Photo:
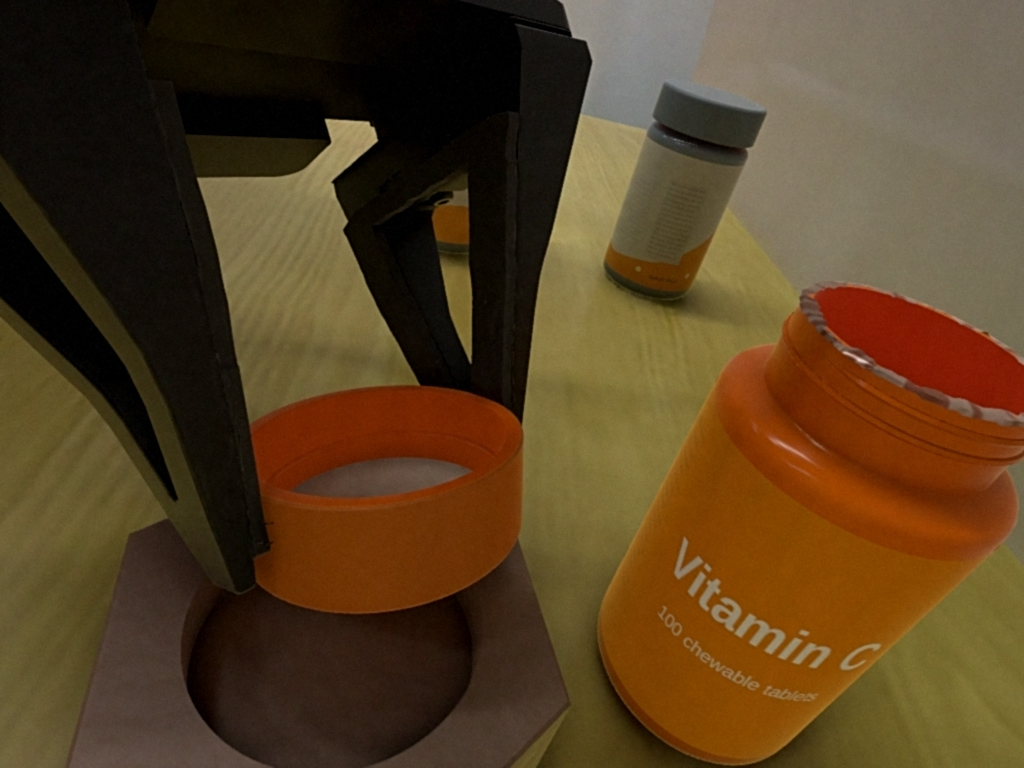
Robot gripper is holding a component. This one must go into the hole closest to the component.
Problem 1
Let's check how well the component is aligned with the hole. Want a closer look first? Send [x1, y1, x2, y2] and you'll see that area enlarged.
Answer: [40, 208, 600, 768]
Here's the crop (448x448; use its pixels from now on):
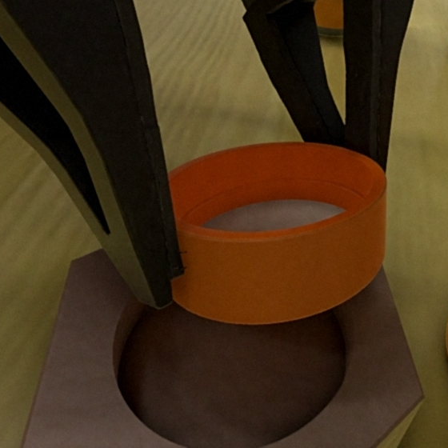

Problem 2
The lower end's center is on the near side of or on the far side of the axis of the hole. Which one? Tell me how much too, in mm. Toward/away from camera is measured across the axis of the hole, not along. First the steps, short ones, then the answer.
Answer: Lower end at (278, 253), hole at (242, 325)
Gap along the axis ≈ 10.5 mm
Pushed straight in, it lands at (273, 281)
Its miss has a component of 45.3 px to the far side
Scale that way ≈ 3.76 px/mm
Offset = 45.3 / 3.76 = 12.0 mm
So: Far side, 12.0 mm

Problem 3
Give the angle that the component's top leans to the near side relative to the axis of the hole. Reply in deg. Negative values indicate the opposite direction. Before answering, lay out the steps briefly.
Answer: If it were straight, the component would be seen about 40° from end-on
It's seen about 58° from end-on
Its top leans 58 - 40 = 18° to the far side, so its lower end points to the near side
So: -18

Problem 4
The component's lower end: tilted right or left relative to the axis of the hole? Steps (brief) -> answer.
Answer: Lower end at (278, 253)
10 mm back along its center line: (275, 214)
If it were straight, that would be at (282, 223)
The difference has a component of 8.3 px left
At about 4.58 px/mm, that's 8.3 / 4.58 = 1.8 mm
Its top leans asin(1.8 / 10) = 10° that way, so its lower end points right
So: Right
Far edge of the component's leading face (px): (287, 204)
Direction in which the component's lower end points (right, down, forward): [0.00, 0.94, 0.34]
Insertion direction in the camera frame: [-0.22, 0.79, 0.58]
